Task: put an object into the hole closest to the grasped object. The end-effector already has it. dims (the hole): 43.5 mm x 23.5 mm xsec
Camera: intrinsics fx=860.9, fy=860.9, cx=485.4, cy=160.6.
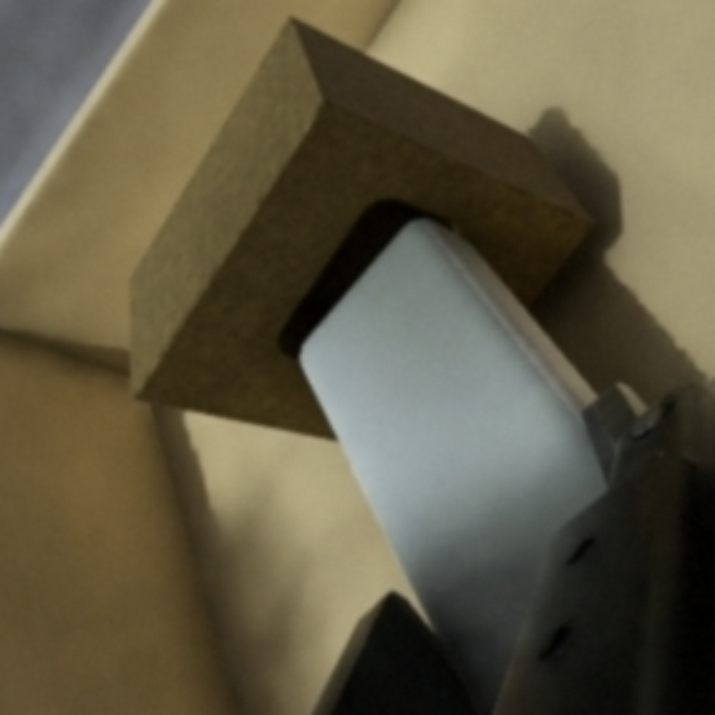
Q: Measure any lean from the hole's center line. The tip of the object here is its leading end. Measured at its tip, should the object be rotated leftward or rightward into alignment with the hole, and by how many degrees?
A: Rightward, 9°
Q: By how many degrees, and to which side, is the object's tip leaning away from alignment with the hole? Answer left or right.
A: 9 degrees, left
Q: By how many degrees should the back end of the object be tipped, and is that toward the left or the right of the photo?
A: 9°, toward the left.
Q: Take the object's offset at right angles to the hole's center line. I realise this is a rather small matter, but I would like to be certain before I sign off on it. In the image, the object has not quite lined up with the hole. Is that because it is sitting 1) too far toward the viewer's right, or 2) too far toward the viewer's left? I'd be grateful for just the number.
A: 1
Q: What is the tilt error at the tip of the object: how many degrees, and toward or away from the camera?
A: 3° toward the camera
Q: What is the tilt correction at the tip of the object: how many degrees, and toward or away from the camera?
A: 3° away from the camera
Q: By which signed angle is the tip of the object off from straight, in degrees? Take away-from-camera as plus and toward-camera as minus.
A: -3°
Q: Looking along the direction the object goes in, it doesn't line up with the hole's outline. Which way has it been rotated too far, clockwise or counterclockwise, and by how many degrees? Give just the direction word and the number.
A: clockwise 11
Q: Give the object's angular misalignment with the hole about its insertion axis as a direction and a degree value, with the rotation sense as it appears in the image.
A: clockwise 11 deg
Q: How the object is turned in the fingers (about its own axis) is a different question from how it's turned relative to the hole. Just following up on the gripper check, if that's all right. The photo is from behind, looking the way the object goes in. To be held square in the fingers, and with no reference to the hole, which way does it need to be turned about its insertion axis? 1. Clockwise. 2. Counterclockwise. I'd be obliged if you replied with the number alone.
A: 1
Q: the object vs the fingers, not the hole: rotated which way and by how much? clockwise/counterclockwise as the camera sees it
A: counterclockwise, 9°
